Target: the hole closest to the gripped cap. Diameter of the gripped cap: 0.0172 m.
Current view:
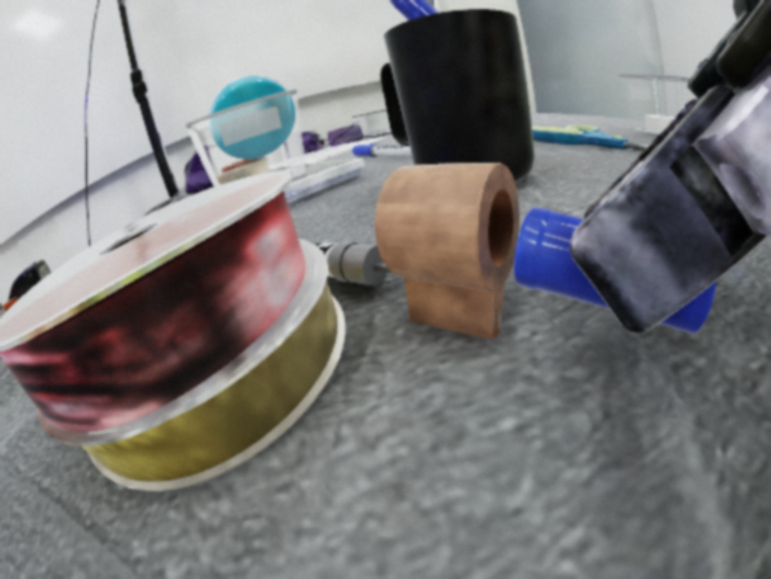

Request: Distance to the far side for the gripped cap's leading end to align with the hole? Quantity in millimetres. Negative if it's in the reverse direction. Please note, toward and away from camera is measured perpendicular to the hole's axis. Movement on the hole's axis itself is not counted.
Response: 4
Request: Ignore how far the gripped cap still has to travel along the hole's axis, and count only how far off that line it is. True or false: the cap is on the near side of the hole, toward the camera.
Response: True
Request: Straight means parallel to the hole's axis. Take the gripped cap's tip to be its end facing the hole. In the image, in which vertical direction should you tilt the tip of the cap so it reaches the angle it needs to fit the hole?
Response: Down
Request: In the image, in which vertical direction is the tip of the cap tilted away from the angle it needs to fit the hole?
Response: Up
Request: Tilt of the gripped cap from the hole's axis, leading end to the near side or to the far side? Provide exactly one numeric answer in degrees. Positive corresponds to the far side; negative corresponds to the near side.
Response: -1
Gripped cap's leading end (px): (525, 245)
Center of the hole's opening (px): (502, 227)
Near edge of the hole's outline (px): (488, 225)
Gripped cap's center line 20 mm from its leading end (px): (614, 268)
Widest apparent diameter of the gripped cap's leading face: 80 px
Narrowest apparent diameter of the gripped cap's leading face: 18 px
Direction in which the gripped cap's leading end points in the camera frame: [-0.79, -0.26, 0.55]
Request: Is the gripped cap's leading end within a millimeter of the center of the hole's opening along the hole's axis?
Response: No
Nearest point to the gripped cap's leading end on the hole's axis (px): (531, 230)
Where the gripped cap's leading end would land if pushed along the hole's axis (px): (494, 242)
